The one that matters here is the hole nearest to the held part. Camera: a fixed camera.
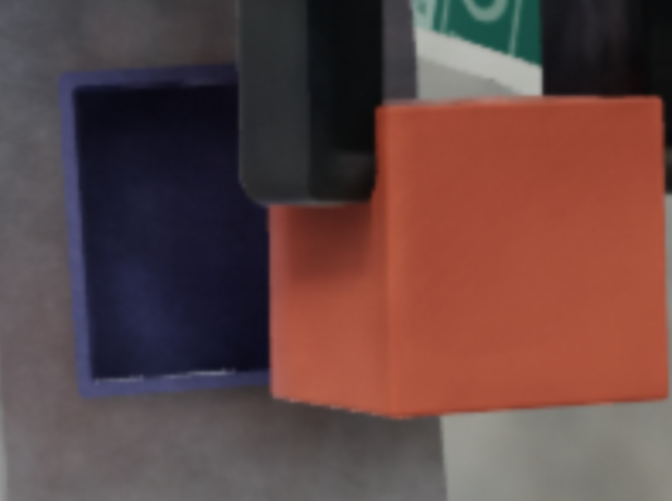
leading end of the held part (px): [402, 245]
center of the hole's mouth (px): [221, 225]
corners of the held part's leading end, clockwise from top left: [266, 103], [531, 94], [535, 382], [271, 398]
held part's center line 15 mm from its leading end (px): [466, 254]
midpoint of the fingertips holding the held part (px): [474, 198]
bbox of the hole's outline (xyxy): [71, 71, 369, 382]
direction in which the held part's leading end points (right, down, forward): [-0.38, -0.03, 0.92]
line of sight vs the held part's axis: 25°
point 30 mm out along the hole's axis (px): [312, 214]
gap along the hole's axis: 20 mm
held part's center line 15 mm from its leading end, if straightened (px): [454, 240]
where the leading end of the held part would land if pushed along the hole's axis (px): [340, 251]

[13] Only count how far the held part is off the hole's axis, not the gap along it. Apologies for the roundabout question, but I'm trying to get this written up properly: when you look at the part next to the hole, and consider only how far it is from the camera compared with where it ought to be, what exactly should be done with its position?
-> Move it closer to the camera

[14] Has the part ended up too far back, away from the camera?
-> Yes

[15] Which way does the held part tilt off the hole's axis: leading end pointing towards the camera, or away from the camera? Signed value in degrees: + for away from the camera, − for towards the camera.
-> -4

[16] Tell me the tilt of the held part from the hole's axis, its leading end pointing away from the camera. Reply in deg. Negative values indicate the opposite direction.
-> -4

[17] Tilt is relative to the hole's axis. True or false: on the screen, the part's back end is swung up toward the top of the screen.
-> False

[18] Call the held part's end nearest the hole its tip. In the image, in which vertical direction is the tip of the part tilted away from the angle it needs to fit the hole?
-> Up

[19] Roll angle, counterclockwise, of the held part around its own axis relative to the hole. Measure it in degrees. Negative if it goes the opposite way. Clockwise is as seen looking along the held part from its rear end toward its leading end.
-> -1

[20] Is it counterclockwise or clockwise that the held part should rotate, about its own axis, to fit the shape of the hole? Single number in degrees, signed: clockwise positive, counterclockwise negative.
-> -1
